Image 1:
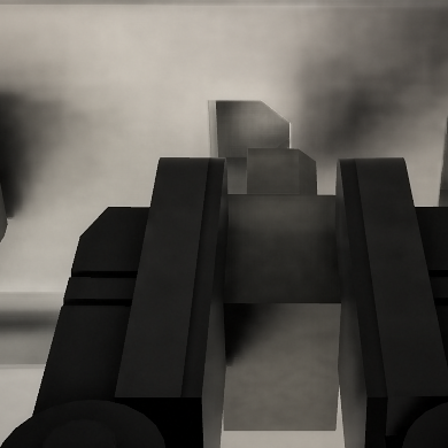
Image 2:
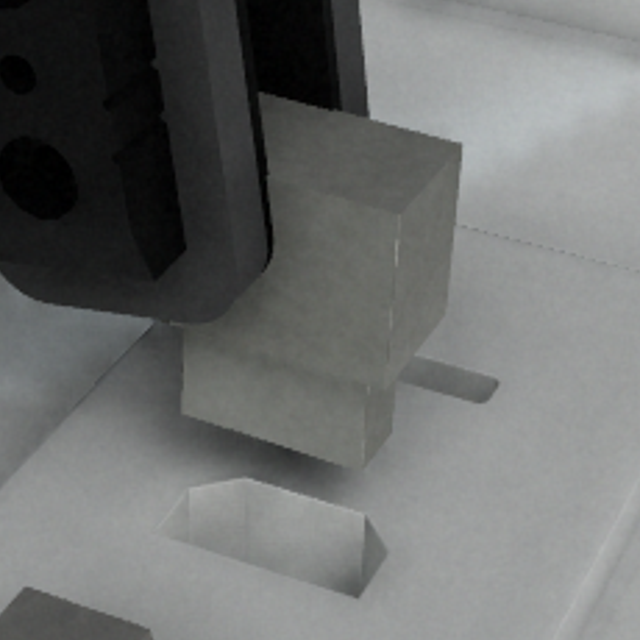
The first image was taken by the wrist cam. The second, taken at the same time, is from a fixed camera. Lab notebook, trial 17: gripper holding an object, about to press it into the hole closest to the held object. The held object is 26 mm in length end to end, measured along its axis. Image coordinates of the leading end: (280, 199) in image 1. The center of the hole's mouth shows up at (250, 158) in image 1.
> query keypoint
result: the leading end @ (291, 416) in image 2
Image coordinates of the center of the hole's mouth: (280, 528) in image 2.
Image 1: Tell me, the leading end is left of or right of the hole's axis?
right
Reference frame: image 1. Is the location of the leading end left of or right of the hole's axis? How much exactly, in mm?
3.9 mm right
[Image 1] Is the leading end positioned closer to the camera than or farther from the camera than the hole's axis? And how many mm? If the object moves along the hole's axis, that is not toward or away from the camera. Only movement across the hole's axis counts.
1.1 mm closer
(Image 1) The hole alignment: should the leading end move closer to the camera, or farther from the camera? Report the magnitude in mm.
1.1 mm farther
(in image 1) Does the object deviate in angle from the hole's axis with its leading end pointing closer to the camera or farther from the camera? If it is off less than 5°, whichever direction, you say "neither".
neither
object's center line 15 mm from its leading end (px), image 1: (281, 292)
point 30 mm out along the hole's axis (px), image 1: (243, 341)
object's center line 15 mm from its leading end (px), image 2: (300, 263)
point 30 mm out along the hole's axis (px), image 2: (290, 222)
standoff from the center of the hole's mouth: 8.8 mm
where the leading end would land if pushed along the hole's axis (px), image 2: (288, 499)
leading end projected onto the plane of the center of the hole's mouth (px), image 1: (281, 152)
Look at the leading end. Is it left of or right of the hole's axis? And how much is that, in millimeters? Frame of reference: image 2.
0.6 mm right
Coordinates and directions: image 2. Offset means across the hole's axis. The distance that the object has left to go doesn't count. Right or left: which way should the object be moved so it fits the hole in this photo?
left
